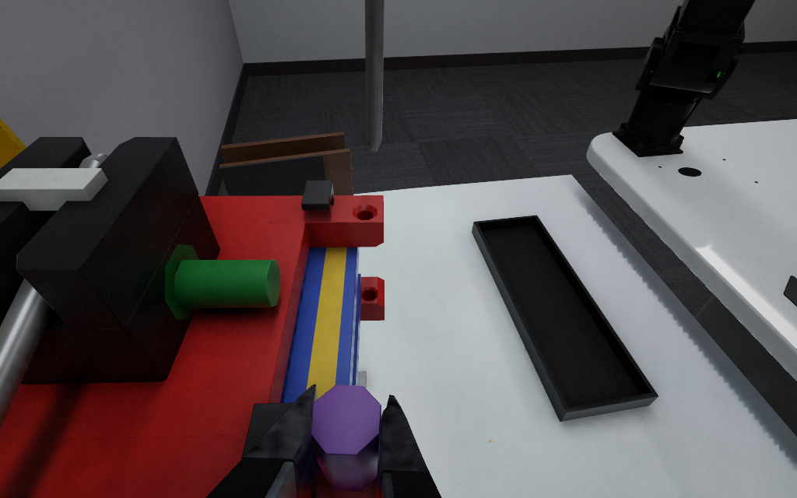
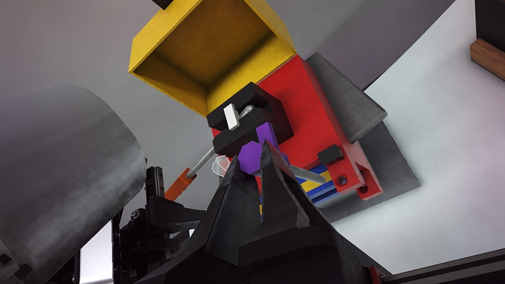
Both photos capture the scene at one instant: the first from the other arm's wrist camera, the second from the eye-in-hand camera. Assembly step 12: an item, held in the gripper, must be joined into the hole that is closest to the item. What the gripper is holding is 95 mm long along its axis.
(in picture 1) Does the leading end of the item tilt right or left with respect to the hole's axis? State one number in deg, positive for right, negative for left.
-2
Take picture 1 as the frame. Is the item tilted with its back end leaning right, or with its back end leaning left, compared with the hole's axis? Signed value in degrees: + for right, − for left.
2
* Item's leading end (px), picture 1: [374, 150]
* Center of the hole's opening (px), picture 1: [364, 212]
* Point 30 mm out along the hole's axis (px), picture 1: [362, 155]
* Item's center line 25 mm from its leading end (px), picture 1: [374, 89]
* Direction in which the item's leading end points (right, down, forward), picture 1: [-0.04, 0.73, 0.68]
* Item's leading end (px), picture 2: [324, 180]
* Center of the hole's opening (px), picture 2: [340, 179]
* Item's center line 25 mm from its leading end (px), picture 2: [310, 176]
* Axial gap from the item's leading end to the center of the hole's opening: 33.3 mm
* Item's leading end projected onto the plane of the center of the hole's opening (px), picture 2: [341, 186]
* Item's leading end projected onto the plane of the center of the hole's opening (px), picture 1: [375, 215]
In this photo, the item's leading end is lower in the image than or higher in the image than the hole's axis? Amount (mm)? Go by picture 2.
5.1 mm lower
